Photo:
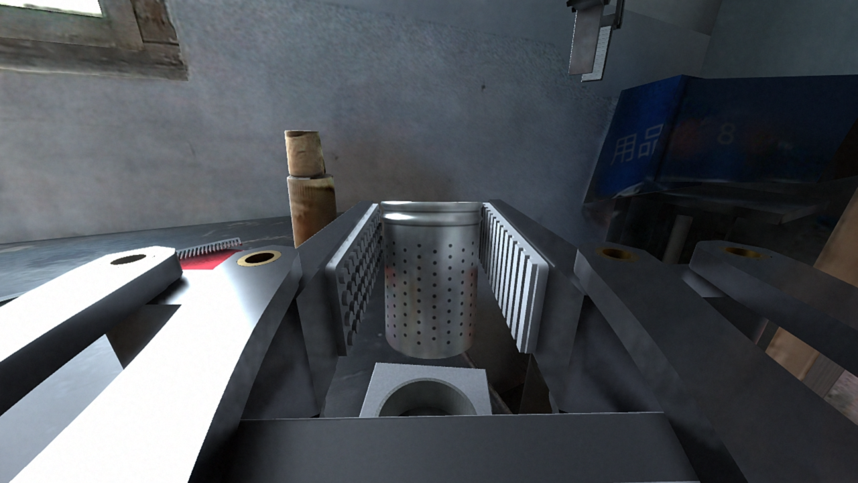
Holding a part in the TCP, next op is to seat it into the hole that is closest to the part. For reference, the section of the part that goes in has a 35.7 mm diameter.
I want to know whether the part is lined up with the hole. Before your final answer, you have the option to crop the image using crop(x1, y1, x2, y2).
crop(230, 73, 640, 483)
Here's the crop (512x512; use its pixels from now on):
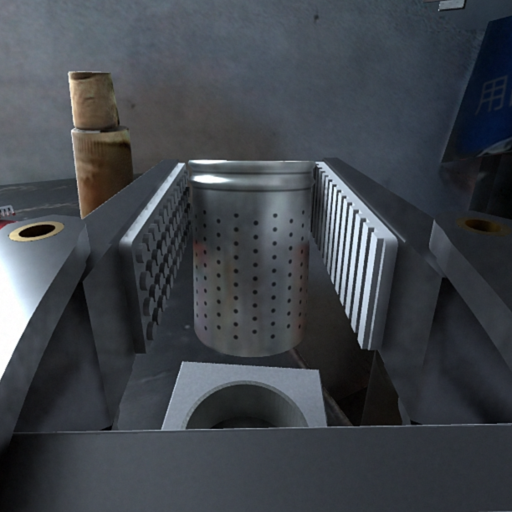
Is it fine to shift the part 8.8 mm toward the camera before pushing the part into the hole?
Not yet. Swing the part's upper end 14° toward the camera, pivoting on its lower end. Then make that move, and guide it straight in.
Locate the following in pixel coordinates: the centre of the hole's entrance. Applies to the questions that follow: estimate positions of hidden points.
[244, 434]
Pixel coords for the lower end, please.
[250, 329]
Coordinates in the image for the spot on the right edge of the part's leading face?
[305, 330]
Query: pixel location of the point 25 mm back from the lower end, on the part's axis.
[251, 254]
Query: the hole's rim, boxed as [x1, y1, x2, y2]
[183, 384, 306, 504]
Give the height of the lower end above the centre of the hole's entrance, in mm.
37.0
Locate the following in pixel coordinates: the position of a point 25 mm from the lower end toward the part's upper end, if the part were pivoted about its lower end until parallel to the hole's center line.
[251, 261]
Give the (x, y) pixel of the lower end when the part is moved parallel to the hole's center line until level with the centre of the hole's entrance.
[248, 411]
